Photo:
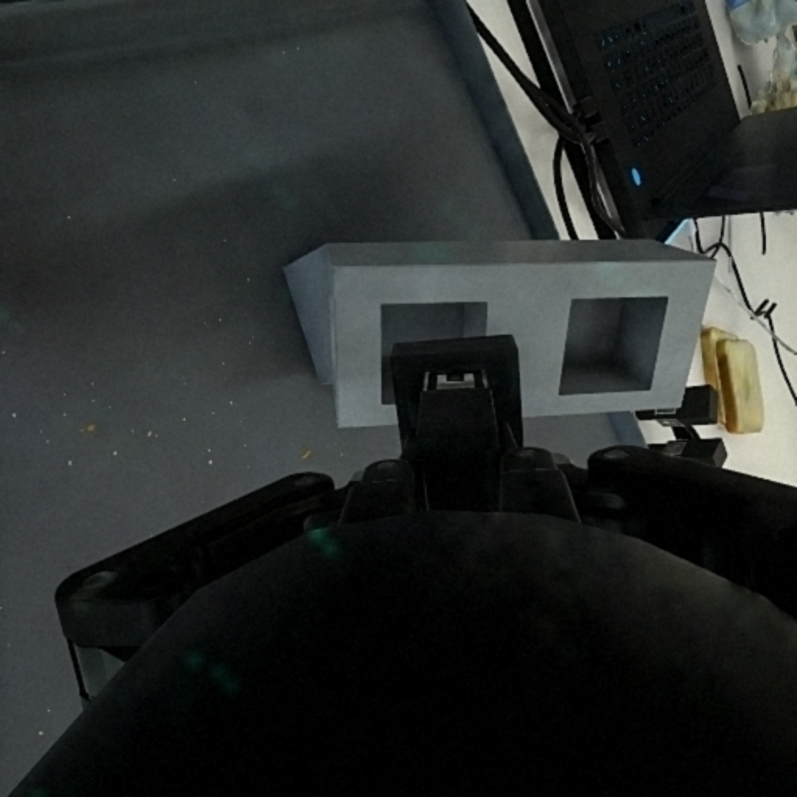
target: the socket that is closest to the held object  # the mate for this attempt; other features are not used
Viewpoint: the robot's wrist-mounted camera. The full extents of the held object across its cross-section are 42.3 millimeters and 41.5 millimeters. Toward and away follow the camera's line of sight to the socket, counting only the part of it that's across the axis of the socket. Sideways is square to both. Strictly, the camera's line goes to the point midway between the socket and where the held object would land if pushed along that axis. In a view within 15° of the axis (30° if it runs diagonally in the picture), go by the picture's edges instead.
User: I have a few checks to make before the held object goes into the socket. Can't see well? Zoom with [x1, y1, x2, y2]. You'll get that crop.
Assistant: [300, 220, 610, 530]
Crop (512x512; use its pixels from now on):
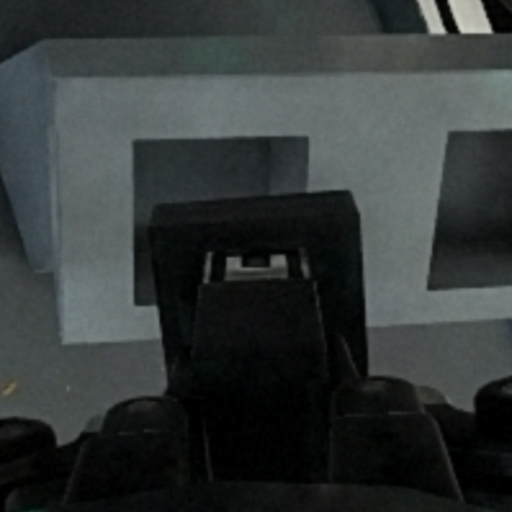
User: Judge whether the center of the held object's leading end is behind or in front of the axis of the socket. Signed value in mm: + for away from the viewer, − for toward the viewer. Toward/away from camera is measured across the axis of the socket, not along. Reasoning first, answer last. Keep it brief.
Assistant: Leading end at [260, 286], socket at [221, 222]
Gap along the axis ≈ 40.0 mm
Pushed straight in, it lands at [222, 221]
Its miss has a component of 0.5 px toward the viewer
Scale that way ≈ 3.62 px/mm
Offset = 0.5 / 3.62 = 0.1 mm
=> -0.1
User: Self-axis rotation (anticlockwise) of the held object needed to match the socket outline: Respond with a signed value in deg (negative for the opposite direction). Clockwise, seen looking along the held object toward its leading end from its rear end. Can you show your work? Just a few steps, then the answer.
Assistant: Across its leading end, its midline runs from [163, 292] to [360, 280]
Matched to the socket, that would run from [163, 281] to [360, 291]
So it's rolled about 7° anticlockwise
=> -7
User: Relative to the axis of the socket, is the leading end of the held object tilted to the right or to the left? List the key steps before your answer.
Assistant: Leading end at [260, 286]
50 mm back along its center line: [261, 412]
If it were straight, that would be at [334, 410]
The difference has a component of 63.5 px to the left
At about 6.03 px/mm, that's 63.5 / 6.03 = 10.5 mm
Its rear end leans asin(10.5 / 50) = 12° that way, so its leading end points to the right
=> Right
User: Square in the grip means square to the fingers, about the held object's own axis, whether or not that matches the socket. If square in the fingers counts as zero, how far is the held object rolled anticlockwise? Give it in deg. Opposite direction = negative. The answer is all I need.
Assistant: -1
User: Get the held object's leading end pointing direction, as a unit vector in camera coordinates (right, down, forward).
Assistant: [0.09, -0.43, 0.90]
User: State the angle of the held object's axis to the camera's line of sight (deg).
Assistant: 25°
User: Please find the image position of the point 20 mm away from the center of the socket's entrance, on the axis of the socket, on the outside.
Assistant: [238, 252]
